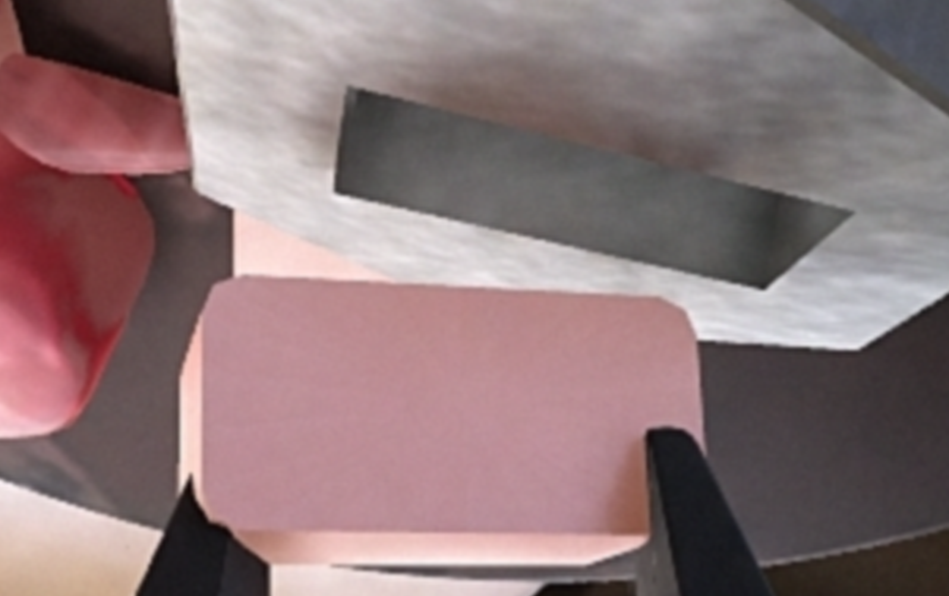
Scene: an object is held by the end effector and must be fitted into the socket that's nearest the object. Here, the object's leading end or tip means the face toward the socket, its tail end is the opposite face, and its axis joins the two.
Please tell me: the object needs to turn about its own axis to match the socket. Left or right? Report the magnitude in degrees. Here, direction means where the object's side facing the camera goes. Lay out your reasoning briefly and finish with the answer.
Across its leading end, its midline runs from (196,313) to (637,332)
Matched to the socket, that would run from (195,323) to (647,324)
So it's rolled about 8° right
Answer: left, 8°
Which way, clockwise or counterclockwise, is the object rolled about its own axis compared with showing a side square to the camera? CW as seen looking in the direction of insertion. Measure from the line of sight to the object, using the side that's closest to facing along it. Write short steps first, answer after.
Across its leading end, its midline runs from (196,313) to (637,332)
Square to the camera, that would run from (198,331) to (653,316)
So it's rolled about 15° clockwise
Answer: clockwise
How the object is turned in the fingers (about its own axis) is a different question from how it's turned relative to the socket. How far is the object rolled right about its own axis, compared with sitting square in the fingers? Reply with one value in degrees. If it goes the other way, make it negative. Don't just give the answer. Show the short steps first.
Across its leading end, its midline runs from (196,313) to (637,332)
Square in the fingers, that would run from (200,333) to (654,313)
So it's rolled about 17° right
Answer: 17
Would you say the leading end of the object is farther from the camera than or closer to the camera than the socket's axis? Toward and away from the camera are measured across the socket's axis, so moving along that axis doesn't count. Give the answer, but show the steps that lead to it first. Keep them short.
Leading end at (424,323), socket at (572,200)
Gap along the axis ≈ 12.1 mm
Pushed straight in, it lands at (454,190)
Its miss has a component of 13.6 px farther from the camera
Scale that way ≈ 4.77 px/mm
Offset = 13.6 / 4.77 = 2.9 mm
Answer: farther
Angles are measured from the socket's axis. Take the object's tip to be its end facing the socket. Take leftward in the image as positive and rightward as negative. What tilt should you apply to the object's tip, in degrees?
-14°
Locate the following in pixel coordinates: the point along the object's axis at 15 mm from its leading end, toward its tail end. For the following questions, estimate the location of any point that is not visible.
(429,501)
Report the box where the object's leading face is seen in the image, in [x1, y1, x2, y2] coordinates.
[186, 272, 689, 363]
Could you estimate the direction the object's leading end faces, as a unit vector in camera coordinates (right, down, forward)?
[-0.02, -0.98, 0.20]
